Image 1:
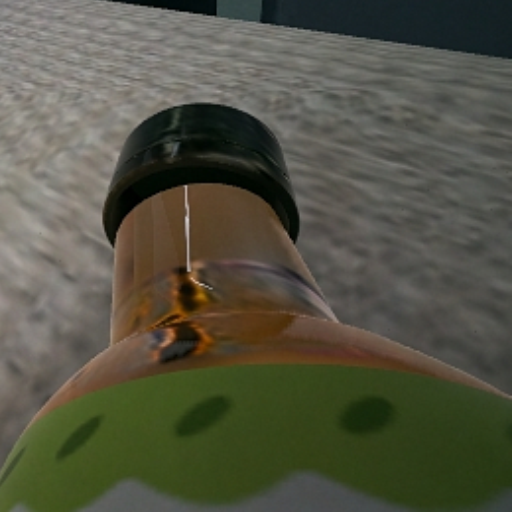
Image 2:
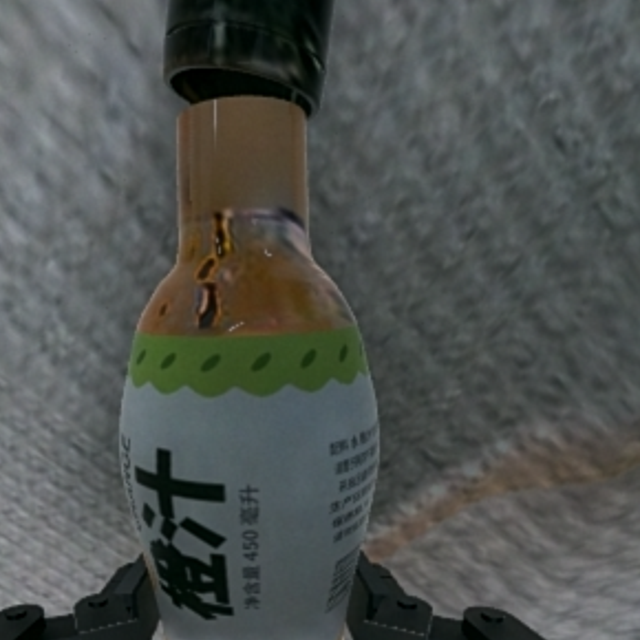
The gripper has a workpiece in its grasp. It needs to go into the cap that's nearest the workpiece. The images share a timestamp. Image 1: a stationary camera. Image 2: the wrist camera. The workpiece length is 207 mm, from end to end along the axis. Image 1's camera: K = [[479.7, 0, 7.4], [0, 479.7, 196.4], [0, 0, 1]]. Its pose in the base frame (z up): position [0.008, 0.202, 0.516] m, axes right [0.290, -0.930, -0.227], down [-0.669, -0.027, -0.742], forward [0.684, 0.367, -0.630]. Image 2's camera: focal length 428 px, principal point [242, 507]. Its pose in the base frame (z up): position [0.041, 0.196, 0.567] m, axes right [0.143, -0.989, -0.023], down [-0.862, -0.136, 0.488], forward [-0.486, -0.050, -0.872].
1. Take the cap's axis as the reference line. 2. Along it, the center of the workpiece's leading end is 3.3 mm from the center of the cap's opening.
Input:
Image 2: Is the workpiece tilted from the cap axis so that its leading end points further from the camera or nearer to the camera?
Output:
Further

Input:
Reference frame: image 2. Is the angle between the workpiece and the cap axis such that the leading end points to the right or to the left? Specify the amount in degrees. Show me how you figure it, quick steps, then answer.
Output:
Leading end at [240, 121]
50 mm back along its center line: [247, 374]
If it were straight, that would be at [213, 371]
The difference has a component of 33.6 px to the right
At about 3.87 px/mm, that's 33.6 / 3.87 = 8.7 mm
Its rear end leans asin(8.7 / 50) = 10° that way, so its leading end points to the left
=> Left, 10°

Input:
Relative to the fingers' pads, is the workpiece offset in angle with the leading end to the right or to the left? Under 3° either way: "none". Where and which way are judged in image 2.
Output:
none
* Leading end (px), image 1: [194, 244]
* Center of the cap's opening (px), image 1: [194, 230]
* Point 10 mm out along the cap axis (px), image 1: [192, 275]
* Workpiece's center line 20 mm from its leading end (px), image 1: [219, 349]
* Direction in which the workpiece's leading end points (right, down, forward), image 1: [0.13, -0.64, 0.75]
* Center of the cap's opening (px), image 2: [242, 99]
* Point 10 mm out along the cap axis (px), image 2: [235, 162]
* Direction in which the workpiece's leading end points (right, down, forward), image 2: [-0.03, -0.89, -0.46]
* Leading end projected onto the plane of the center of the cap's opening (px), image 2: [243, 99]
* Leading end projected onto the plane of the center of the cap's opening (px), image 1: [195, 229]

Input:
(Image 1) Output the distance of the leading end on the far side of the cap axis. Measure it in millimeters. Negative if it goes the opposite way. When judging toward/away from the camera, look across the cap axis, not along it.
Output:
-0.2

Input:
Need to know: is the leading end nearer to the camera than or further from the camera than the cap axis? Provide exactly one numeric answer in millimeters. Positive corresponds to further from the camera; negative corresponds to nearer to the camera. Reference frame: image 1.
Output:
-0.2
